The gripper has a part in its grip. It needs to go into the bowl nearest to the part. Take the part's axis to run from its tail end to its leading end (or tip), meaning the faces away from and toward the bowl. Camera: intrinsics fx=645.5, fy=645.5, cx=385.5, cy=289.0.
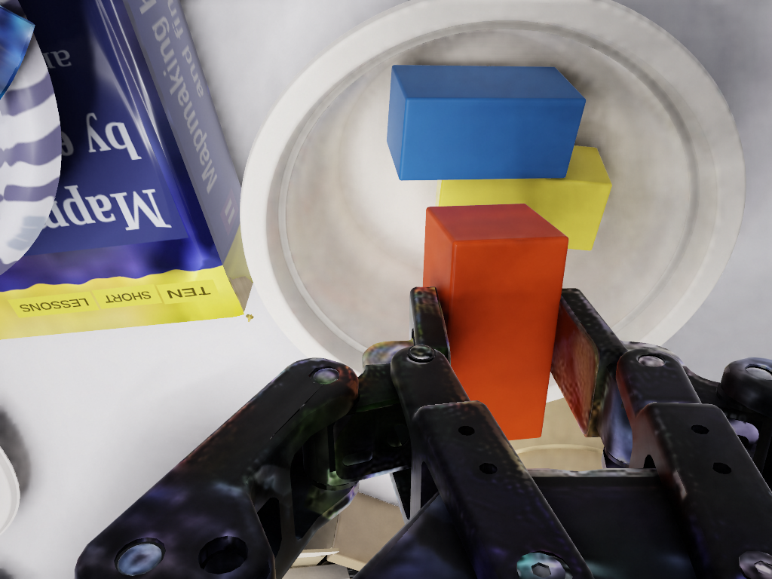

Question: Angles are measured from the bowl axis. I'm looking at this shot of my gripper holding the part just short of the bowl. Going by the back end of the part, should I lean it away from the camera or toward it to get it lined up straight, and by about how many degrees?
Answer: Away from the camera, 11°
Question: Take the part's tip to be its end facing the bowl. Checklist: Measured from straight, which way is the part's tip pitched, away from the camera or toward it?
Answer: The tip is pitched 11° away from the camera.
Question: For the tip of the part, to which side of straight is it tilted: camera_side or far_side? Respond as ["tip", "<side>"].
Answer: ["tip", "far_side"]
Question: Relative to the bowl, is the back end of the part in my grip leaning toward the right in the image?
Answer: Yes
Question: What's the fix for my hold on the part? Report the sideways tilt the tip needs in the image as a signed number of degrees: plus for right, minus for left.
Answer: 14°
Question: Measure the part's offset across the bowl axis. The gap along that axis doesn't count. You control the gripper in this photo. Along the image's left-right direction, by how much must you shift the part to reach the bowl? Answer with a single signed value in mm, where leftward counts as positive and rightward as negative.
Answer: -8 mm
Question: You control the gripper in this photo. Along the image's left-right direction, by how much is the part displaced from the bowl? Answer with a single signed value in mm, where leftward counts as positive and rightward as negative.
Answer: +8 mm
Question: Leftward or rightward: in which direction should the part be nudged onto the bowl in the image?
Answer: Rightward
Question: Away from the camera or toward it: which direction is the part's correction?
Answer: Toward the camera.
